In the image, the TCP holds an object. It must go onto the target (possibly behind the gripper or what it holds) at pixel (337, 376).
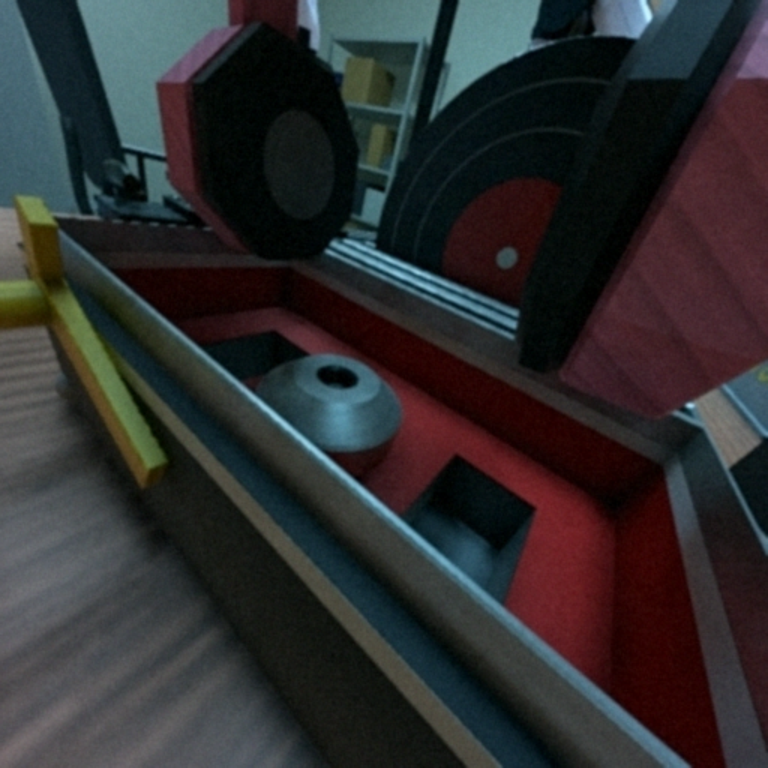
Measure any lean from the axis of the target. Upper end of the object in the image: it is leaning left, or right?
left
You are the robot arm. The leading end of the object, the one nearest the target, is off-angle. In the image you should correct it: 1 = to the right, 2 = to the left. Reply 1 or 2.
2
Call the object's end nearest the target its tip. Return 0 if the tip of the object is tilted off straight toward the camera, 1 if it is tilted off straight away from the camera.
0
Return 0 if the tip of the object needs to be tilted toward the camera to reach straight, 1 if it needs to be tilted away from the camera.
1
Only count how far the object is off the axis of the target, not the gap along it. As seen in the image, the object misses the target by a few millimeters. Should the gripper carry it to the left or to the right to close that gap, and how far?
To the left, 7.2 mm
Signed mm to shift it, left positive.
7.2 mm
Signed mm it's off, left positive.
-7.2 mm
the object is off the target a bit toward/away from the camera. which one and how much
away, 6.7 mm
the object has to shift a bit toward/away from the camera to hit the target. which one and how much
toward, 6.7 mm
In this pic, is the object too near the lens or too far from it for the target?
Too far
